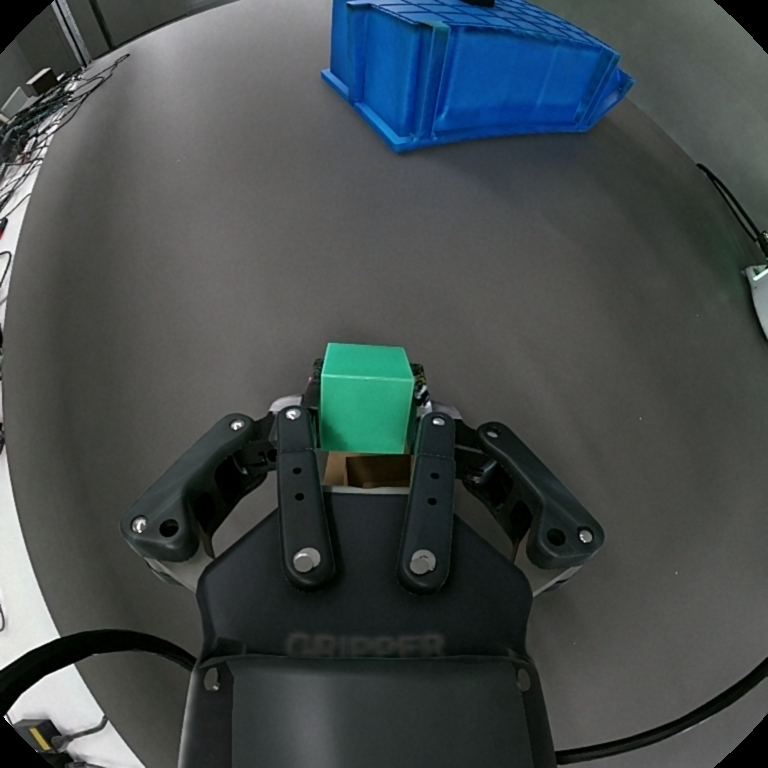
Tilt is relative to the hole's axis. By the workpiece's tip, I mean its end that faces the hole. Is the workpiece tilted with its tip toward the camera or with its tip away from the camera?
It's tilted 11° with its tip away from the camera.

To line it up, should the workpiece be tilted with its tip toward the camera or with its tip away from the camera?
Tilt it 11° with its tip toward the camera.

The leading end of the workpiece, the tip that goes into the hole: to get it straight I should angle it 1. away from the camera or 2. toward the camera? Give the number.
2

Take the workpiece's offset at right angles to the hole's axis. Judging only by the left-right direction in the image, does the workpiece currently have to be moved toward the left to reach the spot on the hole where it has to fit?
No

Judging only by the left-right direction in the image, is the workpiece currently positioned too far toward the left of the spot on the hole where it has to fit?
Yes

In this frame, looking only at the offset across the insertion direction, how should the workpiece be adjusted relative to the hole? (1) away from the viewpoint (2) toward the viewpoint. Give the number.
1

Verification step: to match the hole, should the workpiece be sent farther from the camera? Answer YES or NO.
YES

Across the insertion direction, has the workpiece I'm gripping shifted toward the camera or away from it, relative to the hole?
It has shifted toward the camera.

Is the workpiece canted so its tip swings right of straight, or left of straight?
Left

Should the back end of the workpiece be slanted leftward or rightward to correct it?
It should be slanted leftward.
